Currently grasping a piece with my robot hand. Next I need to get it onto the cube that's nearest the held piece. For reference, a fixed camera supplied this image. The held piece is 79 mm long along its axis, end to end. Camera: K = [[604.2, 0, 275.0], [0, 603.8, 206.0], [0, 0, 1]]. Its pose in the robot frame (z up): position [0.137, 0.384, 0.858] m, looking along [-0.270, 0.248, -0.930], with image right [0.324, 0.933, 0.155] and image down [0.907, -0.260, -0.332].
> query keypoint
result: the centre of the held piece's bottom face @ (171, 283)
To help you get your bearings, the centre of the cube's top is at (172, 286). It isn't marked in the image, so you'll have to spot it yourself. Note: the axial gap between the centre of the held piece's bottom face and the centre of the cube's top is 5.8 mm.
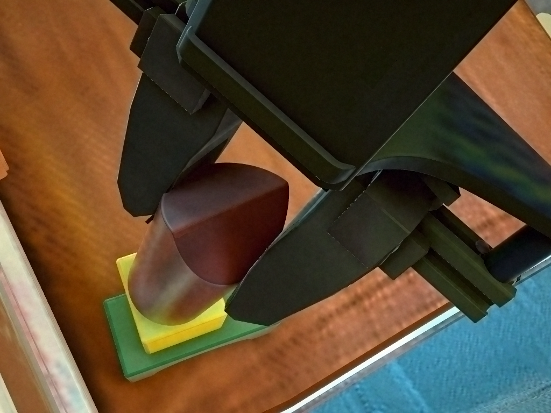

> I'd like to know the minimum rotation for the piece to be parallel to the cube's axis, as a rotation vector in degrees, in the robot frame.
[9, -3, 0]
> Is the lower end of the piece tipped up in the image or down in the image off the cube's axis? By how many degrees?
0°
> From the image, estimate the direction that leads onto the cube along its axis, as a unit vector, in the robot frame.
[0.00, 0.00, -1.00]
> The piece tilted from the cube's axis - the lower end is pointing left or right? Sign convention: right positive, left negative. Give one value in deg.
-9
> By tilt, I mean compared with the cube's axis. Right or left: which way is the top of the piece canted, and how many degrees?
Right, 9 degrees
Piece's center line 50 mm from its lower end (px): (203, 242)
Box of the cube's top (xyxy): [114, 231, 230, 346]
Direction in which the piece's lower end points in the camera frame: [-0.31, 0.31, 0.90]
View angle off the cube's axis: 12°
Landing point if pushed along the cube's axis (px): (171, 286)
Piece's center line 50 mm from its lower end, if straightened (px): (169, 238)
